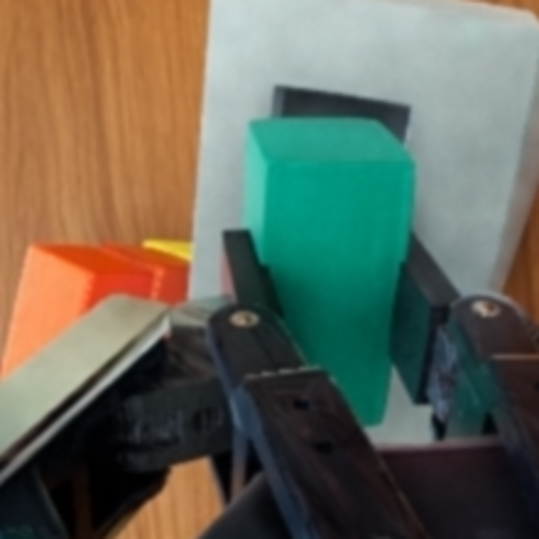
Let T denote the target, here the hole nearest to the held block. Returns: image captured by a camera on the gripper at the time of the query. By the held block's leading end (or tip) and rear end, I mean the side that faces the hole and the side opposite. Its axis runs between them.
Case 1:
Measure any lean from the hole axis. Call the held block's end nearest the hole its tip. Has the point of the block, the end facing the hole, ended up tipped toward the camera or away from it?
Away from it

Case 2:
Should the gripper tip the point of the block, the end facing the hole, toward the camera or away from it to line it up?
Toward the camera

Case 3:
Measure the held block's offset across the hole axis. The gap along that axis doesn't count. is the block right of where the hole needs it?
no

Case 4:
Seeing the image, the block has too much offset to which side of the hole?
The left

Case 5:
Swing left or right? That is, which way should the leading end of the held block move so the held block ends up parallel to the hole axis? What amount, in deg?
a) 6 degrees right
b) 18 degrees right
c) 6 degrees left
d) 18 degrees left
b

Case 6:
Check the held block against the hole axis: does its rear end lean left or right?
right

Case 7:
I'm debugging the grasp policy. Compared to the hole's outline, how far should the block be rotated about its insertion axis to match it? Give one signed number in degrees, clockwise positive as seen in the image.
4°

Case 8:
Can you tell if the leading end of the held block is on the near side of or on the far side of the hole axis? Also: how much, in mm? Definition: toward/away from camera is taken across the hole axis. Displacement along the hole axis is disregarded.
far side, 1.6 mm
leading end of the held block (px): (304, 245)
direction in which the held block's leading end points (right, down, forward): [-0.01, -0.37, 0.93]
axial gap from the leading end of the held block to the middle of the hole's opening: 12.2 mm
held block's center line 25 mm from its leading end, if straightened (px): (284, 299)
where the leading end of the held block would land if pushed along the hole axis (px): (312, 224)
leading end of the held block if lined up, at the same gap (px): (317, 243)
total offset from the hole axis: 3.0 mm
